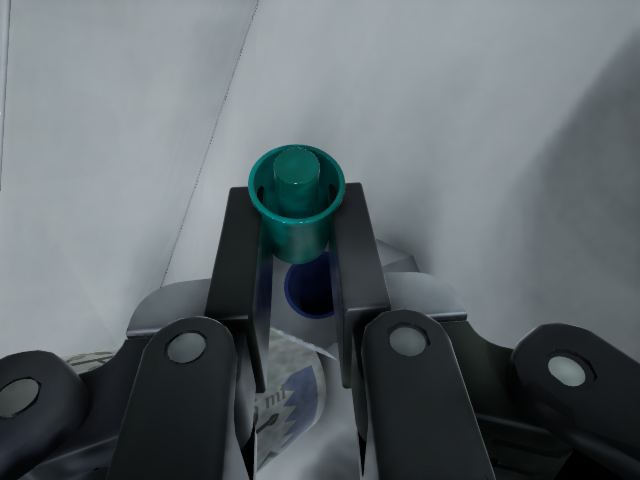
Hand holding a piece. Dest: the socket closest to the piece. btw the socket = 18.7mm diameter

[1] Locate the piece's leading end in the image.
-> (297, 236)
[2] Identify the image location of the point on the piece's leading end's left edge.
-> (265, 235)
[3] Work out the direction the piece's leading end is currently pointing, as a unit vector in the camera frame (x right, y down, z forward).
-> [-0.04, 0.47, 0.88]
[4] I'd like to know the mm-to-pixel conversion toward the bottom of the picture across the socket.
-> 3.2
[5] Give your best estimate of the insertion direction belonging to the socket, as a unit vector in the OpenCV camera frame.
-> [0.18, 0.37, 0.91]
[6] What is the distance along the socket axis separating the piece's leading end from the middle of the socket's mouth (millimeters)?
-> 29.1
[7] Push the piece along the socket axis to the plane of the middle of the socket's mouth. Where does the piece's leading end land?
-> (319, 272)
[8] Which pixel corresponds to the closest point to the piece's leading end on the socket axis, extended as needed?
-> (295, 250)
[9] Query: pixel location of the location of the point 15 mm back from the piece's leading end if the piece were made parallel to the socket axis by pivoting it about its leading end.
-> (281, 209)
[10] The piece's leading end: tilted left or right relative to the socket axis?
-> Left
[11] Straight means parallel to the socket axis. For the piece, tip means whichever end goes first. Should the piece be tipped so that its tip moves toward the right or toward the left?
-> Its tip should move toward the right.
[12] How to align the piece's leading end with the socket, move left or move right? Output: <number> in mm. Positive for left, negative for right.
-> 0.3
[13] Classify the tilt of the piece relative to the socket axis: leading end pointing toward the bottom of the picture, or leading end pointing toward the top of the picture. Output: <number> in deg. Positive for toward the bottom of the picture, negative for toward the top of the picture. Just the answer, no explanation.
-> 6
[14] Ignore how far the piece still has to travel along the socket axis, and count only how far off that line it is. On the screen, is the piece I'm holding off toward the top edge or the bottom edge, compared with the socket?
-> top
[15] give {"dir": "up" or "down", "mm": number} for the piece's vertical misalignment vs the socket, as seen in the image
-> {"dir": "up", "mm": 3.7}
